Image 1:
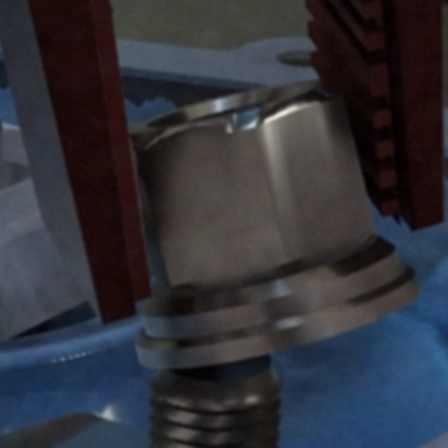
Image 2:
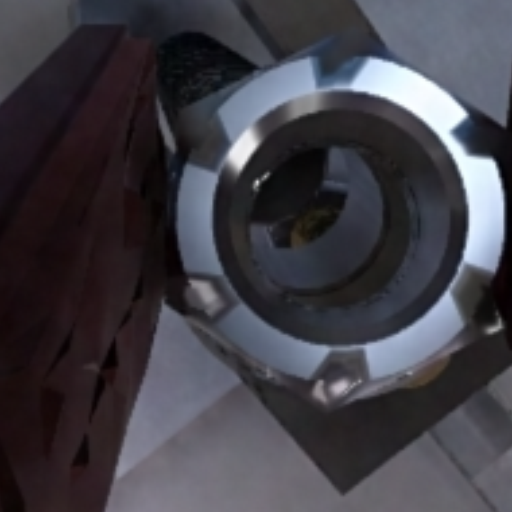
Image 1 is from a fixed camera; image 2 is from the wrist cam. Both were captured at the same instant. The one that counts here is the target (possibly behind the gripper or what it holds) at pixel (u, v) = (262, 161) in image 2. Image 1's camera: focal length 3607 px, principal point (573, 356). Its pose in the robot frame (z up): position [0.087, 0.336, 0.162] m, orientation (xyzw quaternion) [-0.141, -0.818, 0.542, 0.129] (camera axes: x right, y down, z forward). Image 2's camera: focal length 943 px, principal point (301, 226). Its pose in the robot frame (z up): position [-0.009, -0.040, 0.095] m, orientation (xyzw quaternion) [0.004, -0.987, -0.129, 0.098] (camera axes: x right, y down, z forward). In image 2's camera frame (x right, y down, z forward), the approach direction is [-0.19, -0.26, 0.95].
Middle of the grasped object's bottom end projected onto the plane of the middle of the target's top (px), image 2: (318, 212)
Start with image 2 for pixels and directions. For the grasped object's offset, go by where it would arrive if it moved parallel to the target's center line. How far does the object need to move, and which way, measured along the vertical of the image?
5.4 mm toward the top
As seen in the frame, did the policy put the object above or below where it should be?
Below
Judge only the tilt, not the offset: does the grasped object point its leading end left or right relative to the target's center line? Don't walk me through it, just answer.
Right
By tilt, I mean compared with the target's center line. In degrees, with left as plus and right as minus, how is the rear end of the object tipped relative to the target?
+11°
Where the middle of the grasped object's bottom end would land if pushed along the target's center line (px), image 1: (278, 372)
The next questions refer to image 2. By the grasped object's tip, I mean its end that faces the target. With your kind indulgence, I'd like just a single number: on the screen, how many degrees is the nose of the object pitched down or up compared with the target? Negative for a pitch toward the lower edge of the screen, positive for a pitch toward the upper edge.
-17°
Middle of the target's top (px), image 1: (216, 359)
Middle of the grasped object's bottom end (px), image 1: (280, 325)
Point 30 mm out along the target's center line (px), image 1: (221, 104)
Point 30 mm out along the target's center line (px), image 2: (330, 247)
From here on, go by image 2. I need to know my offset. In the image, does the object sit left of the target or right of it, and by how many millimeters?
Right of it, 5.6 mm
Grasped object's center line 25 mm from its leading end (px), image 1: (224, 106)
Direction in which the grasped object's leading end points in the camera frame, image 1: [0.23, 0.95, 0.19]
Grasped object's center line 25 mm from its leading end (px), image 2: (340, 217)
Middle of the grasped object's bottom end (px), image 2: (330, 227)
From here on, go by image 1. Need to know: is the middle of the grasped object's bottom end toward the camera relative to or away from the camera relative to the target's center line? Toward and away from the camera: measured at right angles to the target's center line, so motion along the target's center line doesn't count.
Toward
